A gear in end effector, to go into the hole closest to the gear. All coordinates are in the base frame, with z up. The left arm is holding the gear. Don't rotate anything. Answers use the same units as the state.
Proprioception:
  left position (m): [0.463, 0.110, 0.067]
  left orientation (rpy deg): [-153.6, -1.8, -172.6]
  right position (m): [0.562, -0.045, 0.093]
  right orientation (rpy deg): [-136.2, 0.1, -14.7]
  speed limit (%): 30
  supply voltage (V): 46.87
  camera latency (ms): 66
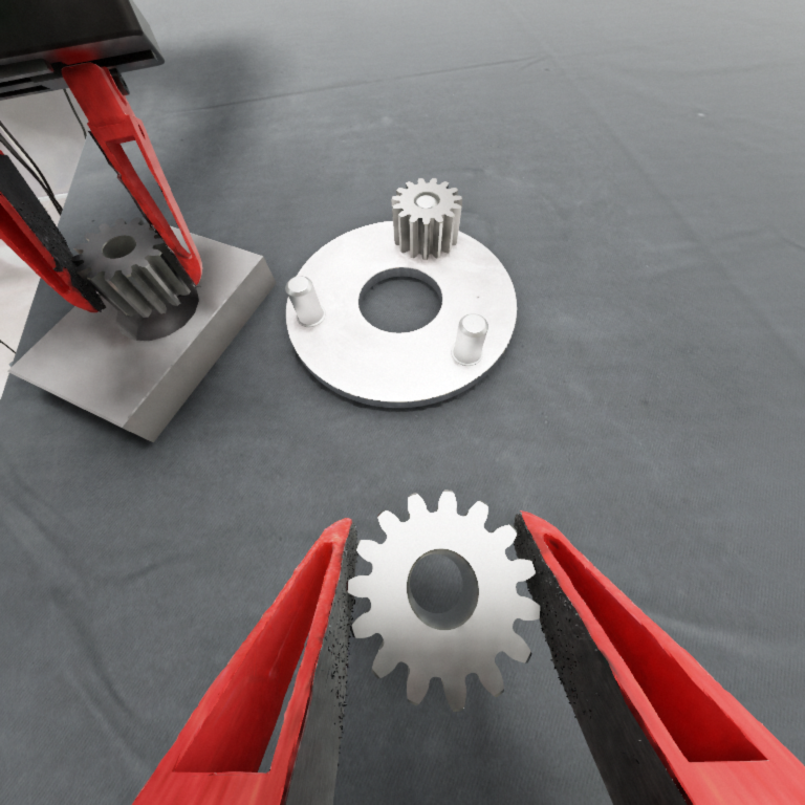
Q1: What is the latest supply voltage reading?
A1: 46.87 V

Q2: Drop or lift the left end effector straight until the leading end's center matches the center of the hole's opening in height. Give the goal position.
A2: [0.463, 0.110, 0.057]
